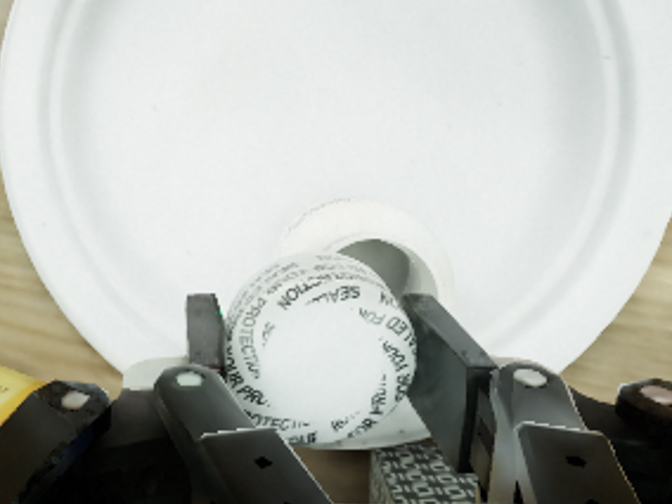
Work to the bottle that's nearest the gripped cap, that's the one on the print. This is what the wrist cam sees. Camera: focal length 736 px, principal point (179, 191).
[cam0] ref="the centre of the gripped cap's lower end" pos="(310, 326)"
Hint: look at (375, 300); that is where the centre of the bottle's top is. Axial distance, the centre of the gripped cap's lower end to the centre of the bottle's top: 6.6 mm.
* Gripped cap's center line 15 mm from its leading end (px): (322, 361)
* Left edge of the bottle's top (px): (306, 298)
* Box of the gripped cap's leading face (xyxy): [226, 248, 394, 398]
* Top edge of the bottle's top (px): (375, 231)
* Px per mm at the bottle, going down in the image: 4.3
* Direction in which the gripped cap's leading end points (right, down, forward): [0.00, -0.32, 0.95]
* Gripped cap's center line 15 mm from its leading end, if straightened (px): (314, 340)
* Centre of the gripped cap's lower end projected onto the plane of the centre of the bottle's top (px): (308, 321)
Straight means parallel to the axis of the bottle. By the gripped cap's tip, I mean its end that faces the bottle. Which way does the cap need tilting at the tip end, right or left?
Right
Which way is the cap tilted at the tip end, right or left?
Left
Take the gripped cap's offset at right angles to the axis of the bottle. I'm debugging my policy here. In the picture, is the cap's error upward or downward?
Downward
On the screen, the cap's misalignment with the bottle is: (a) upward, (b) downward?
(b) downward
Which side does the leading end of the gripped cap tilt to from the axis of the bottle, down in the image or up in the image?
Up
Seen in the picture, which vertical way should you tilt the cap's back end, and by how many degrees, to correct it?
Up, 18°
